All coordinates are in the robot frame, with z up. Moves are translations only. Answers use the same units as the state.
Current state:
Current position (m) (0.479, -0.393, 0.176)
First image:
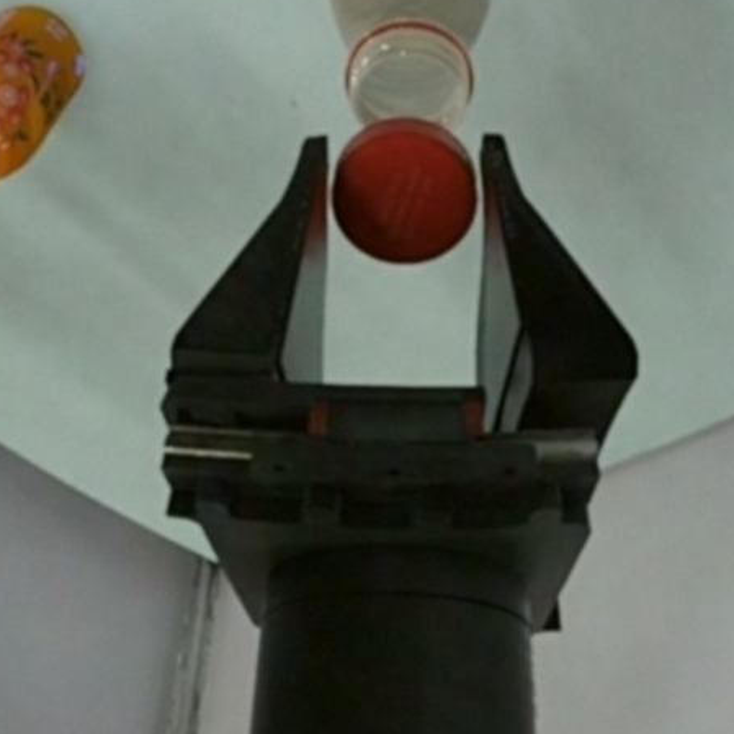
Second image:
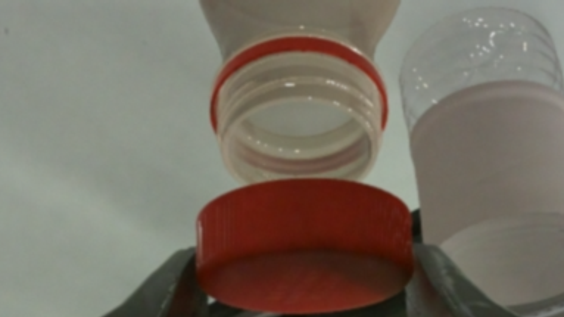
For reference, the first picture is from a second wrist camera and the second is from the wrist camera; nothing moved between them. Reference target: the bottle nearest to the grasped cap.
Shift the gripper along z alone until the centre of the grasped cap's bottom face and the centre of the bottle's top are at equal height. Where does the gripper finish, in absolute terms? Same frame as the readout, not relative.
(0.479, -0.393, 0.150)
